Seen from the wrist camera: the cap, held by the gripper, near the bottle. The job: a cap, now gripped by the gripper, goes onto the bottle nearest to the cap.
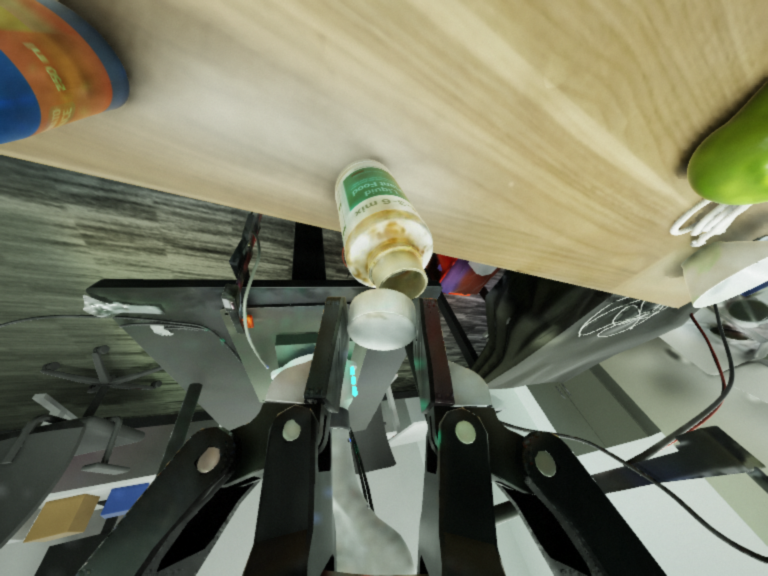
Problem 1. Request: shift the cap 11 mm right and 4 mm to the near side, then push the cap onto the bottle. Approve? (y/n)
No. Swing the cap's tail end 14° right and 5° to the far side, pivoting on its leading end. Then make that move, and slide it straight on.

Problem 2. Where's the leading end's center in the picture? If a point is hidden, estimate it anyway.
(382,310)

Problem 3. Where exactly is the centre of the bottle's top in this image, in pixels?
(403,287)

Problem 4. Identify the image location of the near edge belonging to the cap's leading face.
(373,288)

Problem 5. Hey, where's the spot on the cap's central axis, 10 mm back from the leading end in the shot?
(381,331)

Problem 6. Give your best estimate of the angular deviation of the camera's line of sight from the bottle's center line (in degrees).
50

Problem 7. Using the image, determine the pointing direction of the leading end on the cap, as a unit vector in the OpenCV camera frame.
[0.03, -0.71, 0.70]

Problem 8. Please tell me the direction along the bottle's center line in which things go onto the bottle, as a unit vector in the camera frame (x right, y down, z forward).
[-0.23, -0.71, 0.67]

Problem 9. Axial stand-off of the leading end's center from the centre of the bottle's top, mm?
4 mm

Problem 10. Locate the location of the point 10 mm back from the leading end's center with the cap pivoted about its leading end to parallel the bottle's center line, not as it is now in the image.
(388,330)

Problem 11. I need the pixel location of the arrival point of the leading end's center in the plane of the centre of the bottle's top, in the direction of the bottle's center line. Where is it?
(380,302)

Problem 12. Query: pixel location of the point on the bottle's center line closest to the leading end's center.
(406,295)
